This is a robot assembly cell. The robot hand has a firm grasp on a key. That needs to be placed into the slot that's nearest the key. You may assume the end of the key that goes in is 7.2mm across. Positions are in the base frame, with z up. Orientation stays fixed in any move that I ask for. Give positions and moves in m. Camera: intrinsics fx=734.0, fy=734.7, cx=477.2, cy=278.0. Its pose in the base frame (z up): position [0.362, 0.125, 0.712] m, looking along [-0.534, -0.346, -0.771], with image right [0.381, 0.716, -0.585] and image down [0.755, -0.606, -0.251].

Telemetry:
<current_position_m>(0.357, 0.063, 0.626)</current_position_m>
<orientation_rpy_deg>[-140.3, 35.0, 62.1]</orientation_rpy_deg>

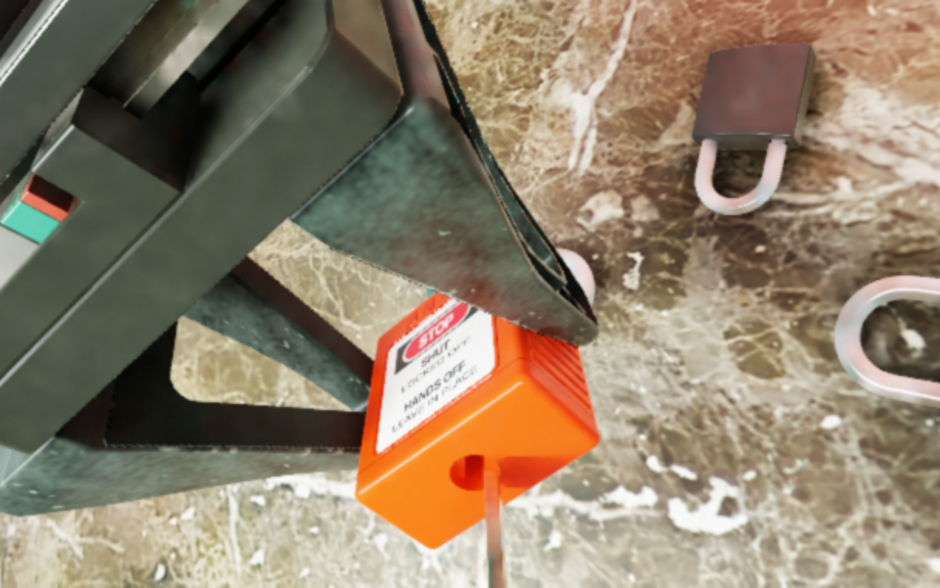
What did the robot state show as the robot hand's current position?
(0.357, 0.063, 0.626)
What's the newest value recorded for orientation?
[-140.3, 35.0, 62.1]
